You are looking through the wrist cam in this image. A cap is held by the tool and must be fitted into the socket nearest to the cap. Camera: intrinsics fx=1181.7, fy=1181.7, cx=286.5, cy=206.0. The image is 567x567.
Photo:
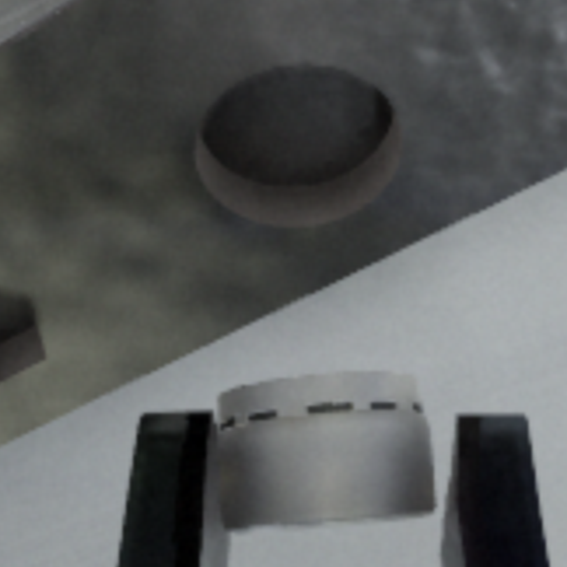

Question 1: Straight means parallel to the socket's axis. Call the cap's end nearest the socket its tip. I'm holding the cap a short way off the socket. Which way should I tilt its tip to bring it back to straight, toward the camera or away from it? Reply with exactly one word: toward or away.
away
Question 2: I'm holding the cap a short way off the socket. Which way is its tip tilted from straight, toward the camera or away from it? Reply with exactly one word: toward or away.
toward
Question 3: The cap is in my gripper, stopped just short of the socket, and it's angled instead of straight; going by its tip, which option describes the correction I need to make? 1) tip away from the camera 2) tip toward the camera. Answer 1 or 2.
1
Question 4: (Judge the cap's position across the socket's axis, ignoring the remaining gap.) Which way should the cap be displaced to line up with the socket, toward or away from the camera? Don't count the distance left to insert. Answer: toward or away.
toward
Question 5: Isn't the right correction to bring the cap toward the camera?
Yes
